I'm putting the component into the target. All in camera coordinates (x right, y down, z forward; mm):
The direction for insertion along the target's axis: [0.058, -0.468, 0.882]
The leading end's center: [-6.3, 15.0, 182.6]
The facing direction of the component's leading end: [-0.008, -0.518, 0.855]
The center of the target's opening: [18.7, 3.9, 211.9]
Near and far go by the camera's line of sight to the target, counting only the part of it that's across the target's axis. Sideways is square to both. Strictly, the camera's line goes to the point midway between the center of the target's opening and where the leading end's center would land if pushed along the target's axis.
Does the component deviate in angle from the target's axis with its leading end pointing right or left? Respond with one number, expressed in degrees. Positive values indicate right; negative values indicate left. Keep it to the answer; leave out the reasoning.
-4
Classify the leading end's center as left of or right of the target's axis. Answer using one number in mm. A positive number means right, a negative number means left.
-23.3
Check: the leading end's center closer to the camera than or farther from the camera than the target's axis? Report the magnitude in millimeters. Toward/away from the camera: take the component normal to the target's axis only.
3.1 mm closer
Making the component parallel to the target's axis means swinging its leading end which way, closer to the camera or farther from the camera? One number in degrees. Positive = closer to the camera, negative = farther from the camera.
-3
